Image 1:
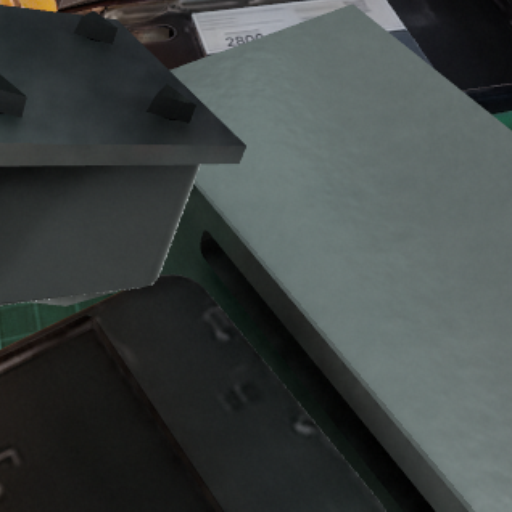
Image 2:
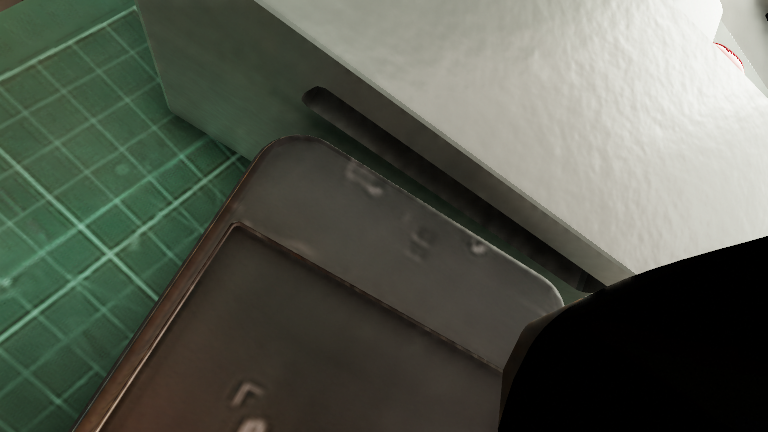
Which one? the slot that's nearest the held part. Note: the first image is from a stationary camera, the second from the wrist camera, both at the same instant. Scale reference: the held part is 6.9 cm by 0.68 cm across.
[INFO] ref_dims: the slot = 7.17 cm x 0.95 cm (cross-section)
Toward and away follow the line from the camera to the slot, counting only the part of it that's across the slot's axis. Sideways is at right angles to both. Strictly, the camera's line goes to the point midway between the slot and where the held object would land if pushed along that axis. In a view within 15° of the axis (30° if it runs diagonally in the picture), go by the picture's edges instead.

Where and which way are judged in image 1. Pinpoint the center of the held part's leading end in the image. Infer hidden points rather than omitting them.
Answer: (288, 388)

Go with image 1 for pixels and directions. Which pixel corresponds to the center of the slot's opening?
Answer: (313, 379)

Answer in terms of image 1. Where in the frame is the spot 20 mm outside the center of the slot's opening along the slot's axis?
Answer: (209, 442)

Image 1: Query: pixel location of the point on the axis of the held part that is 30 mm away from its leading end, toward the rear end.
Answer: (129, 484)

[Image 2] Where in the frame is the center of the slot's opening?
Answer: (468, 203)

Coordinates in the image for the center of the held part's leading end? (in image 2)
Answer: (438, 210)

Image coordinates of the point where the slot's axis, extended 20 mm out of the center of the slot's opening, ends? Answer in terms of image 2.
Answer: (424, 299)

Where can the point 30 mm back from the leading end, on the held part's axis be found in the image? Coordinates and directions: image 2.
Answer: (368, 354)

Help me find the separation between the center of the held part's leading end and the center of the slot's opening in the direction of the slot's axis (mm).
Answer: 3 mm

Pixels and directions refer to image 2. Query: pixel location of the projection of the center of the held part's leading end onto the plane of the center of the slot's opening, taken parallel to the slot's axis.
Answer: (443, 200)

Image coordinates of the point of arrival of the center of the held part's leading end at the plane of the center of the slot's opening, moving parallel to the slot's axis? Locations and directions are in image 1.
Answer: (300, 381)

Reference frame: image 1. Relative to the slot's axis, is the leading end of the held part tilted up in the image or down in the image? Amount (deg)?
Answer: 0°

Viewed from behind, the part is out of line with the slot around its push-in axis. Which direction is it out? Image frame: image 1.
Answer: Counterclockwise

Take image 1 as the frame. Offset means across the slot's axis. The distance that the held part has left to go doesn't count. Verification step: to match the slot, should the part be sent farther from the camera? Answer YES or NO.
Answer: NO

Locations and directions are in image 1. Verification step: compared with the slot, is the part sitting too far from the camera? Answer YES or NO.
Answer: YES

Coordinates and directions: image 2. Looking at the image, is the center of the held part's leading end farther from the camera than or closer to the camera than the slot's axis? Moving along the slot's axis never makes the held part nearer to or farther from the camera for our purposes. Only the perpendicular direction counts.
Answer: farther

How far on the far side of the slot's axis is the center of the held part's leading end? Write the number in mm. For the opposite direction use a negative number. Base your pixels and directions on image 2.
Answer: +3
